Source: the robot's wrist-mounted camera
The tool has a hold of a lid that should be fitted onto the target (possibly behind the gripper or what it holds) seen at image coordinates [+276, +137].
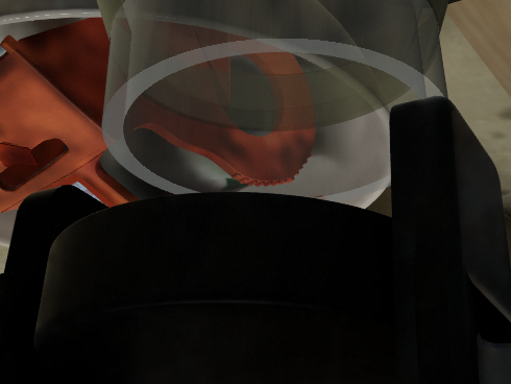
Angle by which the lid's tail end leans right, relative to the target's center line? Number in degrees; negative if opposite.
-3

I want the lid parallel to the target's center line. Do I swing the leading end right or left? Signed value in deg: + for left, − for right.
3

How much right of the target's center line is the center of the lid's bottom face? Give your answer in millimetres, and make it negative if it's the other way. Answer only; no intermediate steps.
-3.1

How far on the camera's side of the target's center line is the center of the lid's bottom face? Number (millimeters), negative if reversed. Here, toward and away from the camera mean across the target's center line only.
-16.0

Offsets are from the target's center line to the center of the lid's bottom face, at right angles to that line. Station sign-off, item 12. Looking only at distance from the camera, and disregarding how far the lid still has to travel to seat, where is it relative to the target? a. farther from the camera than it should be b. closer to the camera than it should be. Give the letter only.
a

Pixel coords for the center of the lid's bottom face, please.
[253, 276]

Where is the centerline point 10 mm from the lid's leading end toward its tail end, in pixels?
[248, 358]

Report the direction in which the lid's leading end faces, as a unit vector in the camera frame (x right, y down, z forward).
[0.03, -0.83, 0.55]

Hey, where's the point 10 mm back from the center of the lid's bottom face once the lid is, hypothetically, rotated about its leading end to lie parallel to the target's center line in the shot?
[253, 358]

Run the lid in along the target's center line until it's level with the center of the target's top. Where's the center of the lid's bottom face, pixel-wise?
[252, 195]

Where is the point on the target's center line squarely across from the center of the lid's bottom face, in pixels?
[278, 224]

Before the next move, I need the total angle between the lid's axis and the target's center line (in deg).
3
